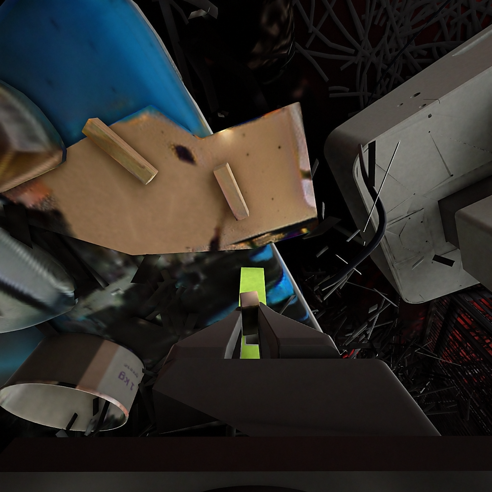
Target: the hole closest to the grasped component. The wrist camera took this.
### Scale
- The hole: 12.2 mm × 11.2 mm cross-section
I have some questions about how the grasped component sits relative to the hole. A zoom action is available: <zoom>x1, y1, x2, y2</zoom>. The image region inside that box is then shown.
<zoom>190, 270, 290, 370</zoom>
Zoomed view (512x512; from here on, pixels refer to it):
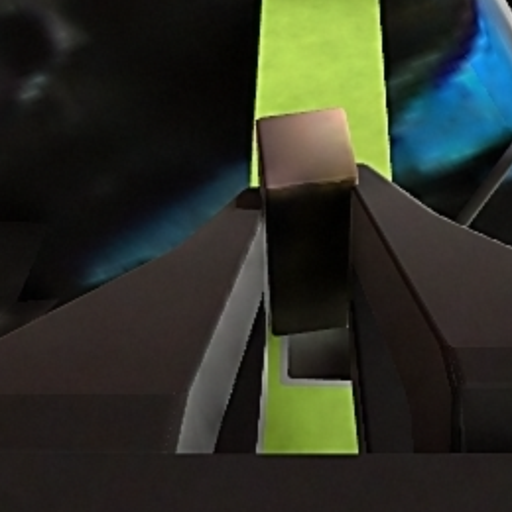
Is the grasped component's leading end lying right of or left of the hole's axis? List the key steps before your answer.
Leading end at [305, 299], hole at [331, 343]
Gap along the axis ≈ 3.5 mm
Pushed straight in, it lands at [305, 313]
Its miss has a component of 27.8 px left
Scale that way ≈ 6.99 px/mm
Offset = 27.8 / 6.99 = 4.0 mm
=> Left
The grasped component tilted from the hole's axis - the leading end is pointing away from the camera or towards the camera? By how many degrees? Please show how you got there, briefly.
If it were straight, the grasped component would be seen about 35° from end-on
It's seen about 25° from end-on
Its tail end leans 35 - 25 = 10° towards the camera, so its leading end points away from the camera
=> Away, 10 deg
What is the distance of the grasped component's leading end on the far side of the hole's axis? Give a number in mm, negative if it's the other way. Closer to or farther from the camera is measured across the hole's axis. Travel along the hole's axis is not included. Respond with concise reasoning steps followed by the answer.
Leading end at [305, 299], hole at [331, 343]
Gap along the axis ≈ 3.5 mm
Pushed straight in, it lands at [305, 313]
Its miss has a component of 27.1 px away from the camera
Scale that way ≈ 6.25 px/mm
Offset = 27.1 / 6.25 = 4.3 mm
=> 4.3
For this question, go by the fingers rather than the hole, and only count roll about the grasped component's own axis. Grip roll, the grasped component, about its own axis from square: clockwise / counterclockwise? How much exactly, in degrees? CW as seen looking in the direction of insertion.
Counterclockwise, 8 deg
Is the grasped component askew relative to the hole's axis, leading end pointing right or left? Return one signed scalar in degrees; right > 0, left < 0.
1
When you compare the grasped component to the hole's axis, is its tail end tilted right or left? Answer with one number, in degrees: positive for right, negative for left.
-1
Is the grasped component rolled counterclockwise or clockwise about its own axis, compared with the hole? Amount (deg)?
Counterclockwise, 9 deg
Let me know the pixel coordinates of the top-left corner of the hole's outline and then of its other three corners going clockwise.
[289, 306], [372, 309], [376, 381], [287, 378]
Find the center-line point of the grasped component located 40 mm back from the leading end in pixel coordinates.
[305, 147]
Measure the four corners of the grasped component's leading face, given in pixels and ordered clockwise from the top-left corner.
[263, 271], [337, 261], [349, 327], [272, 338]
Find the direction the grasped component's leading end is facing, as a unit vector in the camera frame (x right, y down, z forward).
[0.01, 0.72, 0.70]
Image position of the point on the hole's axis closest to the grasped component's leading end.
[332, 328]
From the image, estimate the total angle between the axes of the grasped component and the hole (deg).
10 deg
